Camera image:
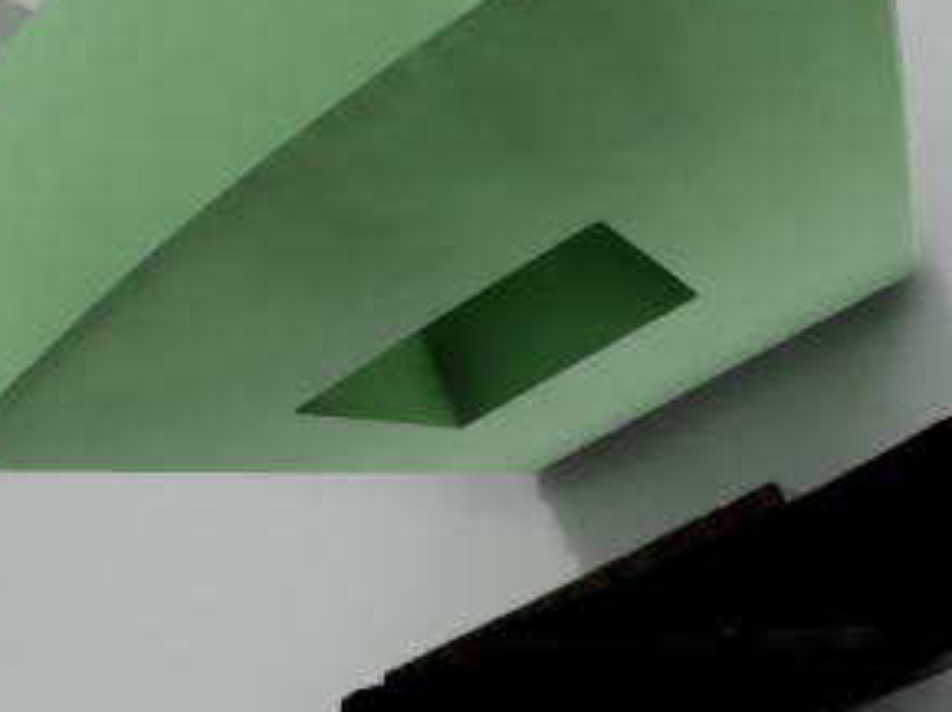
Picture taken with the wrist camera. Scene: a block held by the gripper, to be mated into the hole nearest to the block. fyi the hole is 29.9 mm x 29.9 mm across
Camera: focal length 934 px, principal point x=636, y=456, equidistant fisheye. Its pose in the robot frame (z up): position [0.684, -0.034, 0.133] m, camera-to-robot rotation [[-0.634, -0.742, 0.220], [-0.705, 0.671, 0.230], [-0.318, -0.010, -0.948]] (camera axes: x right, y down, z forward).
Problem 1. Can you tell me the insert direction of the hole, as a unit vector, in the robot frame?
[0.96, -0.27, 0.00]
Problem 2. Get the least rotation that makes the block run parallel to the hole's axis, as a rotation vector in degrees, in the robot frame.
[0, 0, -1]
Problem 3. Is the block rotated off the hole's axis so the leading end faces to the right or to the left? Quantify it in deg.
1° left
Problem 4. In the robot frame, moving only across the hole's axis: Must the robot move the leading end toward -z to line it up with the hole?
Yes
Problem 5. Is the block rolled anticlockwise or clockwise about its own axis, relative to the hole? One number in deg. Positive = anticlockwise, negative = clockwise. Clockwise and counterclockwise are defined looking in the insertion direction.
-5
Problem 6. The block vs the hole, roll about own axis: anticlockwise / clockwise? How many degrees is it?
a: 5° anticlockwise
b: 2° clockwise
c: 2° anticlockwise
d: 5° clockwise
d
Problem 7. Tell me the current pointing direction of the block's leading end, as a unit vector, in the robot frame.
[0.97, -0.25, 0.00]
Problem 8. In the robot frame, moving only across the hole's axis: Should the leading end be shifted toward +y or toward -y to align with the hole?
+y
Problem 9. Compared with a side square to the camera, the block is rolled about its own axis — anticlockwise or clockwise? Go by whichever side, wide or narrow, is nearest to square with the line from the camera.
Anticlockwise
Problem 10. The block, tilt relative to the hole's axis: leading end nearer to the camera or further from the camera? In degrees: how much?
0°
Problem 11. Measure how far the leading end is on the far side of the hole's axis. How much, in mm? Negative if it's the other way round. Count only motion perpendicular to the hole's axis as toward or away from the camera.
-9
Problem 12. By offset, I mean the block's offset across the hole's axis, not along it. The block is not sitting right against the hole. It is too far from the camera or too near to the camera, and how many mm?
Too near to the camera, by 9 mm.
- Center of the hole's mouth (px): x=515, y=346
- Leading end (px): x=618, y=570
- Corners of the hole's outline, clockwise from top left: x=291, y=413, x=599, y=219, x=700, y=295, x=461, y=428
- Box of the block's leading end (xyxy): [375, 477, 800, 675]
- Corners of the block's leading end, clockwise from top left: x=375, y=675, x=773, y=477, x=800, y=488, x=523, y=626
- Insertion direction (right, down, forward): [-0.42, -0.90, 0.15]
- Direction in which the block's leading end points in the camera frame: [-0.44, -0.89, 0.15]
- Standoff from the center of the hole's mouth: 23 mm
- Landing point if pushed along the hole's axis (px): x=502, y=315
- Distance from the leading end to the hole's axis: 9 mm
